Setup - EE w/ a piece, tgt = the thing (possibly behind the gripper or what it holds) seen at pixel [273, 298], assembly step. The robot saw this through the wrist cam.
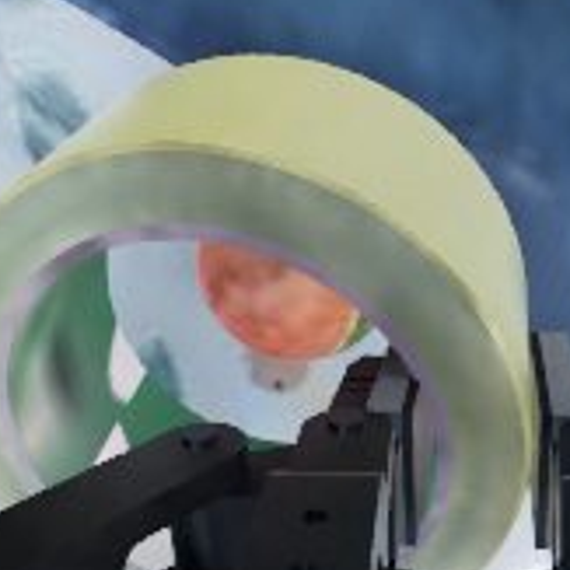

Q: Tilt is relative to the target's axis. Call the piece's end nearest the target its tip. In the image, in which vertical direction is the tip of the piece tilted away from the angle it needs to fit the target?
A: Up
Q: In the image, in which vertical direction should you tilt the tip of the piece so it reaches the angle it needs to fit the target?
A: Down
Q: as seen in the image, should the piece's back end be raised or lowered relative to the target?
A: it should be raised.
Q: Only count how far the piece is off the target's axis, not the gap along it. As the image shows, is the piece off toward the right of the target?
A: Yes
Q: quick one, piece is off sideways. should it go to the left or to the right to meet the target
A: to the left
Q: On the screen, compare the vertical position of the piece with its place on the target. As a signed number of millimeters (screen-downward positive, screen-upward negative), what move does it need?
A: +3 mm
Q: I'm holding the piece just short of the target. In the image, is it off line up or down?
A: up
